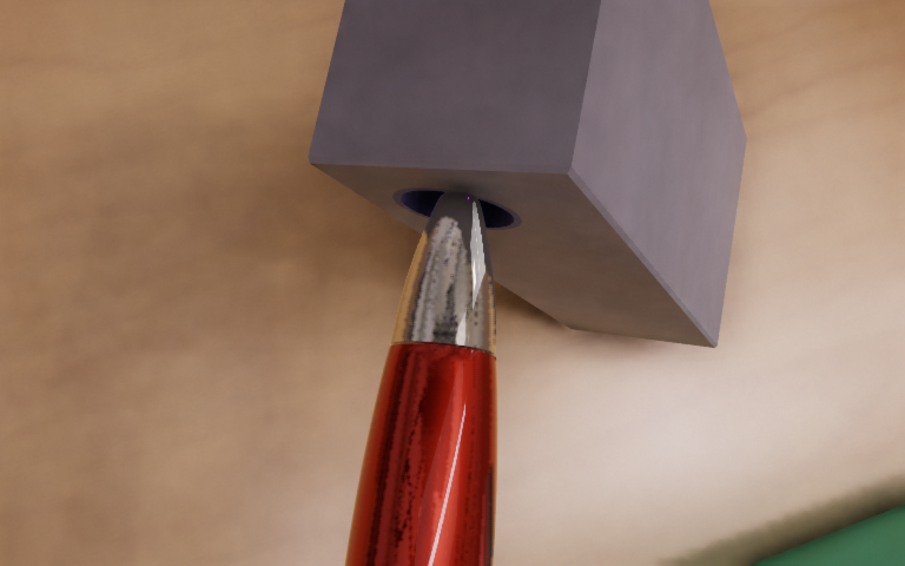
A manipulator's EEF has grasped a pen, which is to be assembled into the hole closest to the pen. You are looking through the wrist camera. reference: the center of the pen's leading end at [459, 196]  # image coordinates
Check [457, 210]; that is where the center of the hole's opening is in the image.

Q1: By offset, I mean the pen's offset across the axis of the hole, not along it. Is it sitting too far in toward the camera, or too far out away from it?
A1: Too far in toward the camera
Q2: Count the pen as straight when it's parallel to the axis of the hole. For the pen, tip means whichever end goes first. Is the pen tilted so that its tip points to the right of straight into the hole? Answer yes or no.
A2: no
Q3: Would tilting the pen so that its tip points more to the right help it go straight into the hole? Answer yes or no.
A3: yes
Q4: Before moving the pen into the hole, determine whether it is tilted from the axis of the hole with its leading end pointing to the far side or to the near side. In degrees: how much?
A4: Far side, 2°
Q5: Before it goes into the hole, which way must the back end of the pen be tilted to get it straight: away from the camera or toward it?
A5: The back end must be tilted 2° away from the camera.
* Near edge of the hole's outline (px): [460, 194]
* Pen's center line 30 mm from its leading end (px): [427, 516]
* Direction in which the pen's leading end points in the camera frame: [0.10, -0.97, 0.20]
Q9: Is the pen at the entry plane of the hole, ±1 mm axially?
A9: Yes
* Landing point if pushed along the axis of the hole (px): [460, 191]
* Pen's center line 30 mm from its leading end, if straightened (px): [396, 510]
